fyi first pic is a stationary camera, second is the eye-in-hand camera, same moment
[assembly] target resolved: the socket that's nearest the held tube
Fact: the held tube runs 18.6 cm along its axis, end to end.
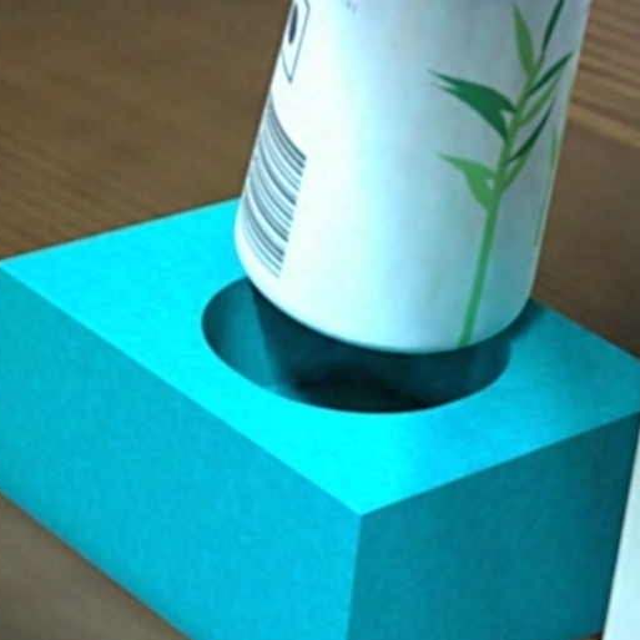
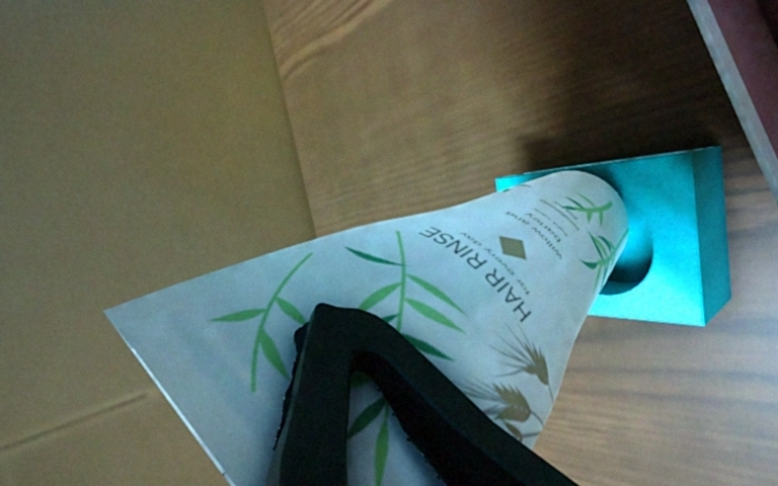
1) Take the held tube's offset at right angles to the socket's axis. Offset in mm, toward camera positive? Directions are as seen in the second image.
-2.7 mm
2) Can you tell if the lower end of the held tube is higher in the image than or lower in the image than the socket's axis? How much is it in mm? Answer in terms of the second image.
11.4 mm higher
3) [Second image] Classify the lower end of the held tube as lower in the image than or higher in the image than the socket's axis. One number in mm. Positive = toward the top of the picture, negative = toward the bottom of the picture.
+11.4
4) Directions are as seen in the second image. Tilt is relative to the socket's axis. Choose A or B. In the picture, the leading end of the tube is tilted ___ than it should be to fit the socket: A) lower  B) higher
B
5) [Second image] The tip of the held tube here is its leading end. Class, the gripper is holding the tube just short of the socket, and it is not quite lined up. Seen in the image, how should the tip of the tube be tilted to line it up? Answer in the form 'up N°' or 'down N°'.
down 6.5°
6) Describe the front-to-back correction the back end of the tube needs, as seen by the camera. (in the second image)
Leaning away from the camera
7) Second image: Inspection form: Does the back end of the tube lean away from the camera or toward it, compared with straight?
The back end leans 9.1° toward the camera.
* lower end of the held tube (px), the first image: (382, 262)
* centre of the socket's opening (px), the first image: (356, 333)
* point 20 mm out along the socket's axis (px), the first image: (369, 220)
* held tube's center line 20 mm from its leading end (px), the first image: (406, 160)
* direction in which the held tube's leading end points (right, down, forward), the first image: [-0.19, 0.74, 0.64]
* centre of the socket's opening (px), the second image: (594, 241)
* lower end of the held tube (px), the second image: (571, 223)
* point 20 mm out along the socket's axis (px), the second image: (573, 250)
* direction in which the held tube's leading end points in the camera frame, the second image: [0.59, -0.24, 0.77]
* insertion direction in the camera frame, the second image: [0.73, -0.19, 0.65]
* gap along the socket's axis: 7.5 mm
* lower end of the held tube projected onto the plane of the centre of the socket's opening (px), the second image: (578, 221)
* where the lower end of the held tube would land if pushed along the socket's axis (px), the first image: (377, 303)
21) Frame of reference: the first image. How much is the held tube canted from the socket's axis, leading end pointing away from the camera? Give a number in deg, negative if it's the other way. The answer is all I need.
+9.9
